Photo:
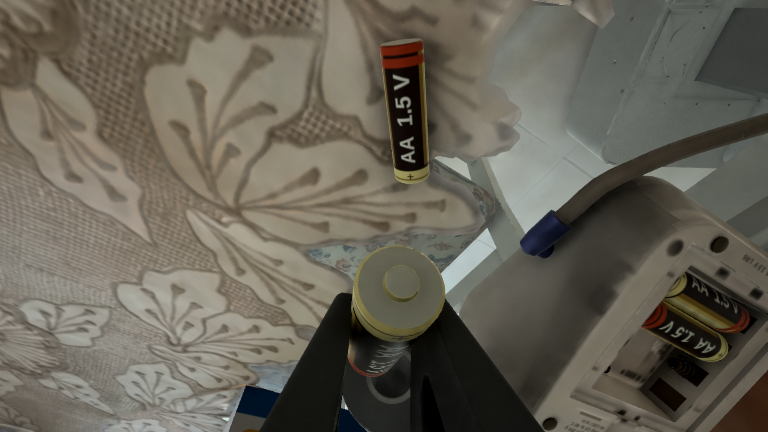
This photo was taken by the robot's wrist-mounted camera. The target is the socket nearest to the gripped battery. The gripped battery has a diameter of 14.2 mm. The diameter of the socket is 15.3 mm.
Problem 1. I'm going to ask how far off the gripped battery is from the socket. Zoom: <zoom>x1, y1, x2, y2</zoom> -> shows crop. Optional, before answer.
<zoom>240, 230, 430, 420</zoom>
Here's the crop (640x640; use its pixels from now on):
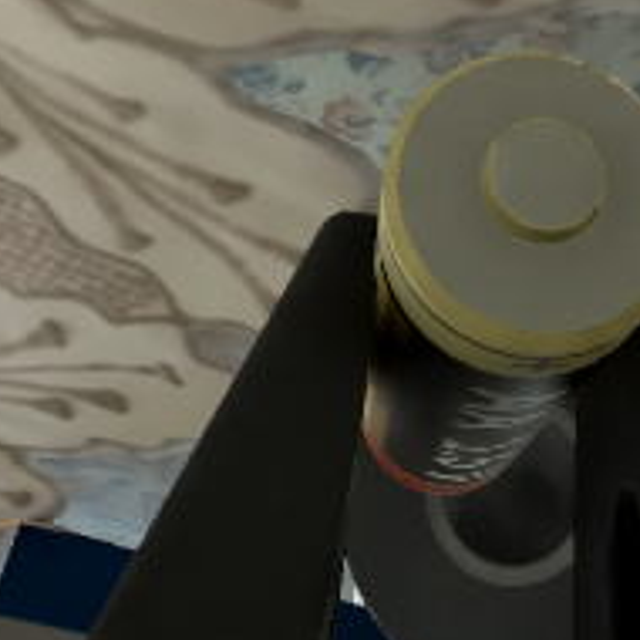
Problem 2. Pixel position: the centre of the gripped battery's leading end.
(444, 401)
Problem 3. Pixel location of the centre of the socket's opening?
(512, 483)
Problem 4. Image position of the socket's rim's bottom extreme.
(513, 566)
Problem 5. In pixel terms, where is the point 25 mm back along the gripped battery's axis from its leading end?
(479, 322)
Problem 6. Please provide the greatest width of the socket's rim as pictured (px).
160
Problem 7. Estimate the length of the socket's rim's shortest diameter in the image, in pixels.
145
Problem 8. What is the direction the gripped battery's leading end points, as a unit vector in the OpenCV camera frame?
[-0.12, 0.56, 0.82]
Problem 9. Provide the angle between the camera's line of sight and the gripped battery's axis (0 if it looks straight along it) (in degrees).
12
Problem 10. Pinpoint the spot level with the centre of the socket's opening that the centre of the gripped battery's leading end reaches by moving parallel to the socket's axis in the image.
(460, 478)
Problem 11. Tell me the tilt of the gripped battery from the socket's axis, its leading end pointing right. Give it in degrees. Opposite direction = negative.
-9
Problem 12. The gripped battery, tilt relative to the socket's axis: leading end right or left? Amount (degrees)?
9° left
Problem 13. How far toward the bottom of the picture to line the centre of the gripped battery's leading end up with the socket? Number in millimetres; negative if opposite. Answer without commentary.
0.4
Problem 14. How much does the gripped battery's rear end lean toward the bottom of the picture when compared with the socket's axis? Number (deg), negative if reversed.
4
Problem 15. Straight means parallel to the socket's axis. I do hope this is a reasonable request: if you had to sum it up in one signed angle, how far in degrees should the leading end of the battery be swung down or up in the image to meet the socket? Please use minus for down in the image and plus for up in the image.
-4°
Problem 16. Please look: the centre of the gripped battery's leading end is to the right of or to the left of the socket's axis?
left
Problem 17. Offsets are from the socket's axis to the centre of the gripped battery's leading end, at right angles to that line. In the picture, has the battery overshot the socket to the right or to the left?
It has overshot to the left.
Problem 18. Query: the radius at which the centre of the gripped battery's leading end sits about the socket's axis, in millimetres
5.5
